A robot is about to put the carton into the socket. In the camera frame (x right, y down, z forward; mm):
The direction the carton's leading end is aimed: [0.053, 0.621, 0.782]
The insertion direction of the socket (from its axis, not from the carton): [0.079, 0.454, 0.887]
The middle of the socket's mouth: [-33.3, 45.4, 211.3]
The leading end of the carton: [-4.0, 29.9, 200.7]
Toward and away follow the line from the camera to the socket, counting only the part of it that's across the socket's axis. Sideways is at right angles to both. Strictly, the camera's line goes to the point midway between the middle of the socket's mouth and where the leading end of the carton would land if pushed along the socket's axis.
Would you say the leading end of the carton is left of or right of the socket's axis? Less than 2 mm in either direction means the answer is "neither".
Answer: right
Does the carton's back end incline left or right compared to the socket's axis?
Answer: right
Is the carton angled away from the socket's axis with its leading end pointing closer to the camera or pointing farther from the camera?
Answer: closer
